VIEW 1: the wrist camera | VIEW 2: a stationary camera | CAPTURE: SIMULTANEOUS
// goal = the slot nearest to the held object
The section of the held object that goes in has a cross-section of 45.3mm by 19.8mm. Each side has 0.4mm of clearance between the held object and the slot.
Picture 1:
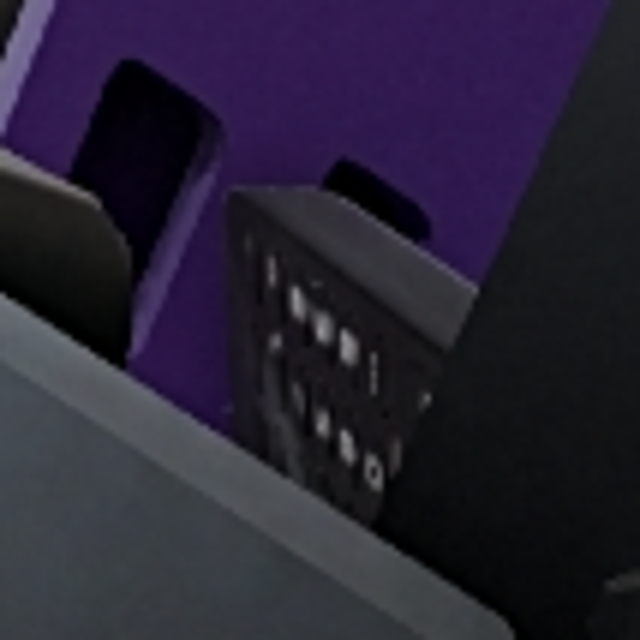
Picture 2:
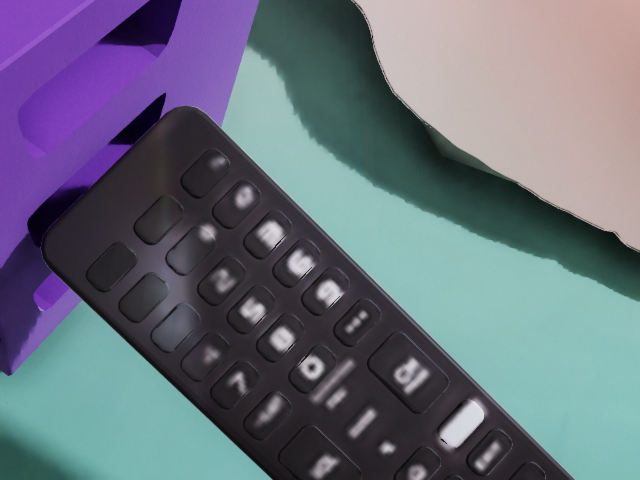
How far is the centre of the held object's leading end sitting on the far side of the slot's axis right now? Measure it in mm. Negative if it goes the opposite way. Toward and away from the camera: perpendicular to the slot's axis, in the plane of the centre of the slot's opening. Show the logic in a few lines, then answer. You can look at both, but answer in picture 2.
Picture 2: leading end at [113, 172], slot at [100, 173]
Picture 1: leading end at [278, 314], slot at [333, 313]
Let g be the gap along the axis, d the offset away from picture 2's camera, and s the offset downward in picture 2
s ≈ -1.8 mm
In picture 2 it looks 2.1 mm out along the axis: 0.95 g + 0.32 d = 2.1
In picture 1 it looks 5.1 mm across the axis (down is positive): -0.64 d + 0.77 s = 5.1
Solving: g = 5.6 mm, d = -10.1 mm
Final answer: -10.1
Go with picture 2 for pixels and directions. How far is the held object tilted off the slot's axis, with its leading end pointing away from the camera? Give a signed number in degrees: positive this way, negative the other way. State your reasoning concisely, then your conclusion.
If it were straight, the held object would be seen about 72° from end-on
It's seen about 80° from end-on
Its rear end leans 80 - 72 = 8° away from the camera, so its leading end points towards the camera
Final answer: -8
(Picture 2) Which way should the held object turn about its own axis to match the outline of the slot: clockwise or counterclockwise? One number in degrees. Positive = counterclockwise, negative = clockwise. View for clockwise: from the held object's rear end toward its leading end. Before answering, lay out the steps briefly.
Across its leading end, its midline runs from [44, 240] to [181, 106]
Matched to the slot, that would run from [41, 231] to [176, 121]
So it's rolled about 28° counterclockwise
Final answer: -28
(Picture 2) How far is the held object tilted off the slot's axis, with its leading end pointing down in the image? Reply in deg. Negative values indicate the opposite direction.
-9
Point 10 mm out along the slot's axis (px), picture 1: [349, 325]
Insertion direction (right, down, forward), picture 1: [-0.27, -0.29, 0.92]
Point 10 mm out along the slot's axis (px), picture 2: [135, 198]
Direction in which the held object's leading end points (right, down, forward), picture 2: [-0.71, -0.70, -0.08]
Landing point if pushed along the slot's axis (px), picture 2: [92, 158]
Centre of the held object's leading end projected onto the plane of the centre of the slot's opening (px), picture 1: [270, 308]
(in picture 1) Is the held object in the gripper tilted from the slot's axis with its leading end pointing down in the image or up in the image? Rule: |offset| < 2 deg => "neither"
Up
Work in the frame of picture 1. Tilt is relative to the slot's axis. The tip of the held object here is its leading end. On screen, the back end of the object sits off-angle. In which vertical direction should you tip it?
Up
